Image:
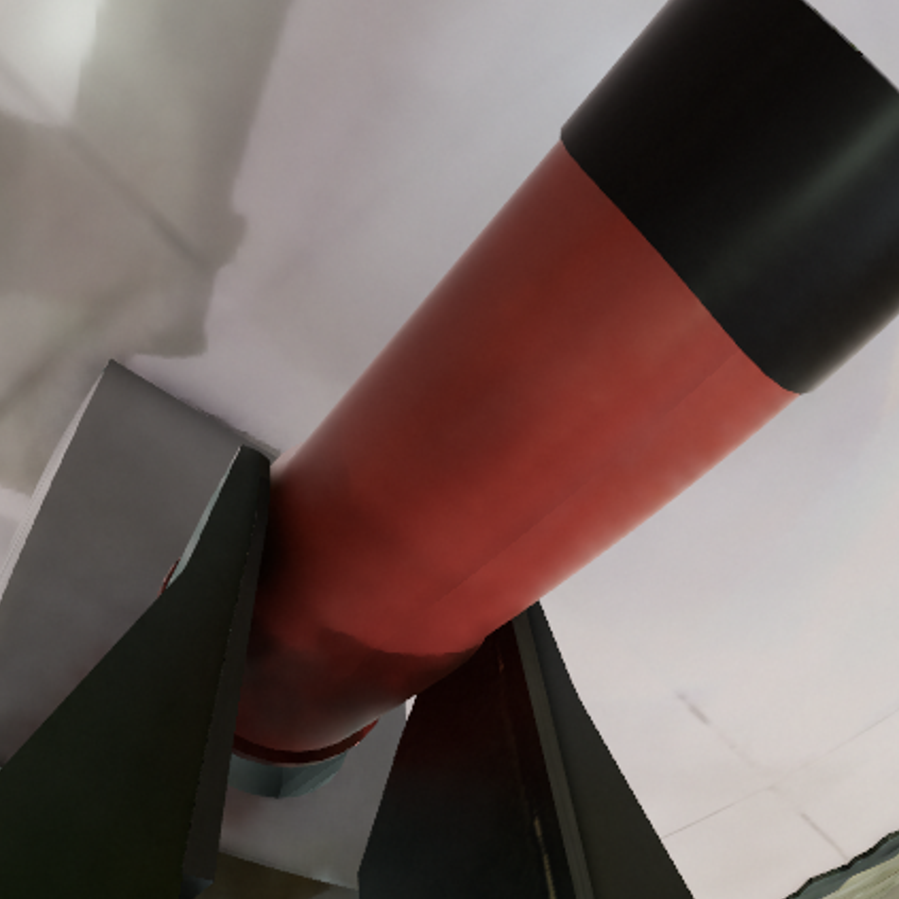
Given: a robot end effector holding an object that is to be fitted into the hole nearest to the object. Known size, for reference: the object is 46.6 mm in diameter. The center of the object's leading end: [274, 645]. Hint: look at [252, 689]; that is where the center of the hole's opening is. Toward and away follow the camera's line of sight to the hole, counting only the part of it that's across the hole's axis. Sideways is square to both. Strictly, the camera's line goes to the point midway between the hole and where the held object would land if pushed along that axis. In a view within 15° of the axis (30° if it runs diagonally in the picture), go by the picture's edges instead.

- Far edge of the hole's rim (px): [307, 637]
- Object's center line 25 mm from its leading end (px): [335, 592]
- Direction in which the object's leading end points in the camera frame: [-0.50, 0.62, 0.60]
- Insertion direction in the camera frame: [-0.62, 0.71, 0.34]
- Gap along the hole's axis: 22.1 mm
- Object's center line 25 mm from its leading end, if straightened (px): [355, 568]
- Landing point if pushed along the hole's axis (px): [215, 699]
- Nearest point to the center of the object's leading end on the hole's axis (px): [311, 635]

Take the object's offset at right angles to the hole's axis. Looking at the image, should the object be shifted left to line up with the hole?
No

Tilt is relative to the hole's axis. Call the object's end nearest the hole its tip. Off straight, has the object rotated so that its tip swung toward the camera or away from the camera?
Away from the camera

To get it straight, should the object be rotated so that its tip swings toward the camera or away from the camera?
Toward the camera

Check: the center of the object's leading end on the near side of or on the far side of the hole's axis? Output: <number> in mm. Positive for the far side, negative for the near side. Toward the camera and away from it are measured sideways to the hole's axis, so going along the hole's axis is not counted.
-9.6
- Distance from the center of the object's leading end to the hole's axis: 10.2 mm
